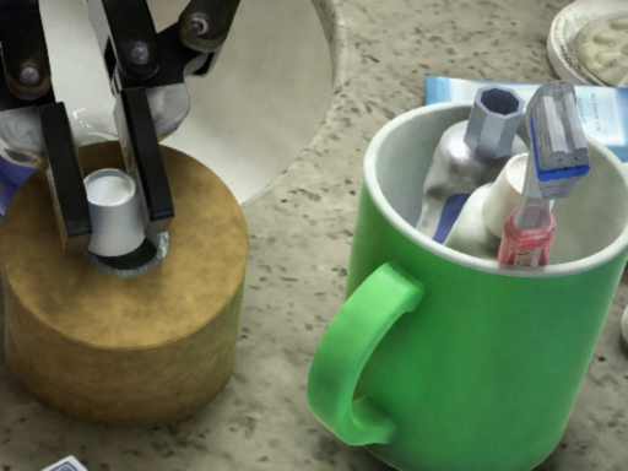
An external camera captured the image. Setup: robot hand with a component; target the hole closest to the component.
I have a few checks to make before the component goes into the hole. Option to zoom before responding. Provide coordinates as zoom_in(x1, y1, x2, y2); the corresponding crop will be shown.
zoom_in(40, 150, 210, 320)
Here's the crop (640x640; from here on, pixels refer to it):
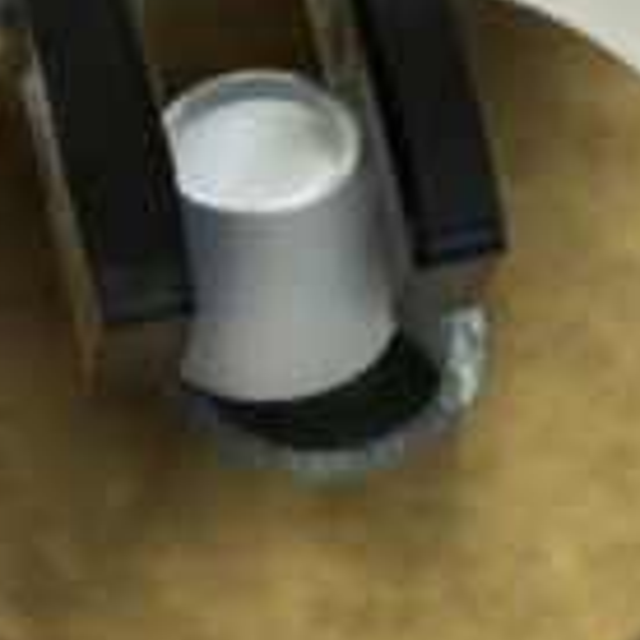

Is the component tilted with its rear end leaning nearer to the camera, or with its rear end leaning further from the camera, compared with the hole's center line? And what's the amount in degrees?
13° further

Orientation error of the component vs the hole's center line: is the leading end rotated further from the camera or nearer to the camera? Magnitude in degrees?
13° nearer

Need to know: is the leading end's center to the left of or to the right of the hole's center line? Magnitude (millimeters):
3.3 mm left
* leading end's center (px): [273, 317]
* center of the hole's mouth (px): [319, 338]
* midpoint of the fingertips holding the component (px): [291, 319]
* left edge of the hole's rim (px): [184, 338]
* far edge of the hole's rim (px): [319, 227]
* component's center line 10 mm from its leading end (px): [265, 219]
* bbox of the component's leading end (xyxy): [148, 232, 398, 406]
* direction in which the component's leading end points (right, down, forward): [-0.03, 0.71, 0.70]
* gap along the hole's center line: 3.2 mm
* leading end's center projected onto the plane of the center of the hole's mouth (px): [273, 340]
